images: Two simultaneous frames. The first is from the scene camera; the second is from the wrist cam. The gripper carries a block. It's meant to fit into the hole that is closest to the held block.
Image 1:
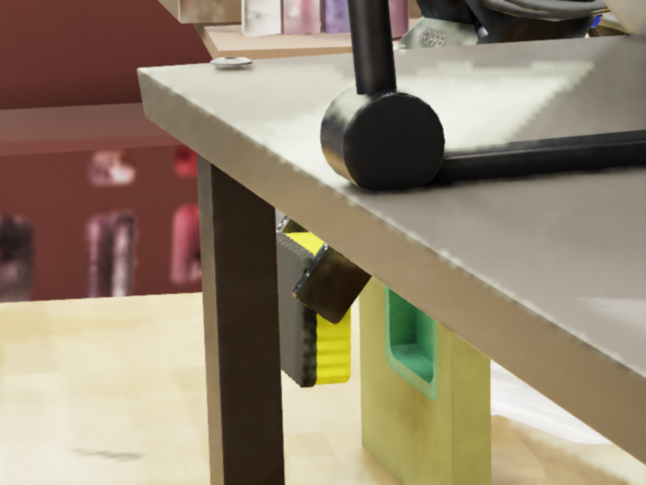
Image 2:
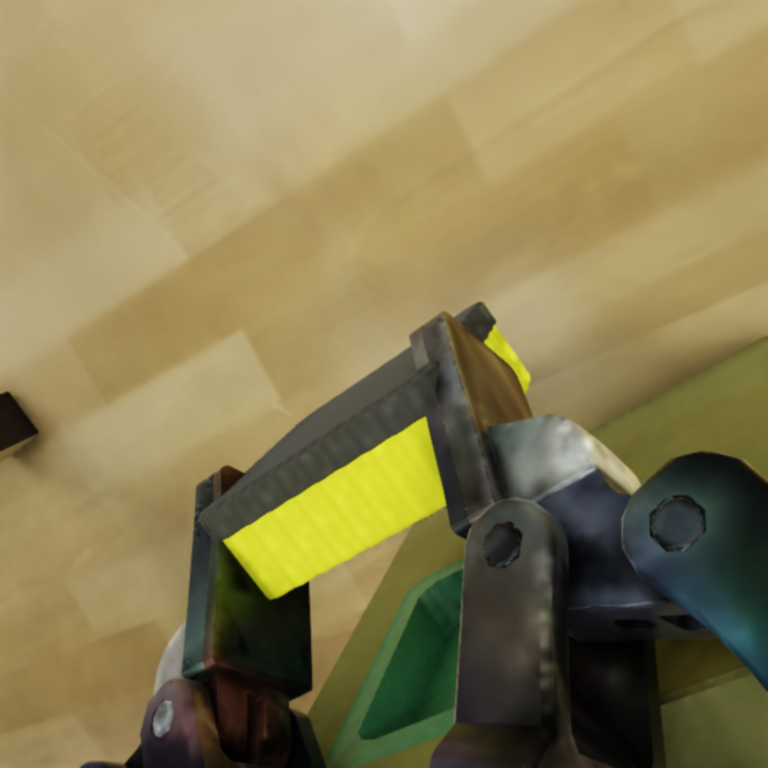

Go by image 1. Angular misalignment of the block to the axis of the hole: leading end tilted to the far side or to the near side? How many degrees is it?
0.4 degrees to the far side
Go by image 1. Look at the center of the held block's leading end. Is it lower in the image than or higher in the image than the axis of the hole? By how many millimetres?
2.5 mm higher
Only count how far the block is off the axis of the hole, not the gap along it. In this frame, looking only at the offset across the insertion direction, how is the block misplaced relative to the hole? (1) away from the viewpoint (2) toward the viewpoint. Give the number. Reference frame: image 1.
1
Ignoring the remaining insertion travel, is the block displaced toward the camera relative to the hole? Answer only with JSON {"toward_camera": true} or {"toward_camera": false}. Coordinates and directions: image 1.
{"toward_camera": false}
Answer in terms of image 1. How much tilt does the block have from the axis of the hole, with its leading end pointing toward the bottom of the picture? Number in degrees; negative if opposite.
1.3
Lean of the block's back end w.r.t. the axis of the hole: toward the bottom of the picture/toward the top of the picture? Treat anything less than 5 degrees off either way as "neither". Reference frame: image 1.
neither
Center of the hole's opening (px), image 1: [410, 305]
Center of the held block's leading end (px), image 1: [332, 305]
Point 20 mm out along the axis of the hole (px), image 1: [361, 309]
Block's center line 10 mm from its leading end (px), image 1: [307, 307]
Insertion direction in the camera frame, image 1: [0.96, -0.08, 0.27]
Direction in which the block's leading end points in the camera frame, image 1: [0.96, -0.05, 0.28]
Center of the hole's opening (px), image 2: [495, 609]
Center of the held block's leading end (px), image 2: [408, 482]
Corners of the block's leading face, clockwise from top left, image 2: [351, 484], [535, 373], [502, 479], [255, 612]
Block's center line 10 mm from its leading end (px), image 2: [377, 440]
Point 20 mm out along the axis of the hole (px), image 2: [437, 527]
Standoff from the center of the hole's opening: 31.1 mm
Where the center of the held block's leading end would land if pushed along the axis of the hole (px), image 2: [501, 612]
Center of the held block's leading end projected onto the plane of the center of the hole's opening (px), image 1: [408, 299]
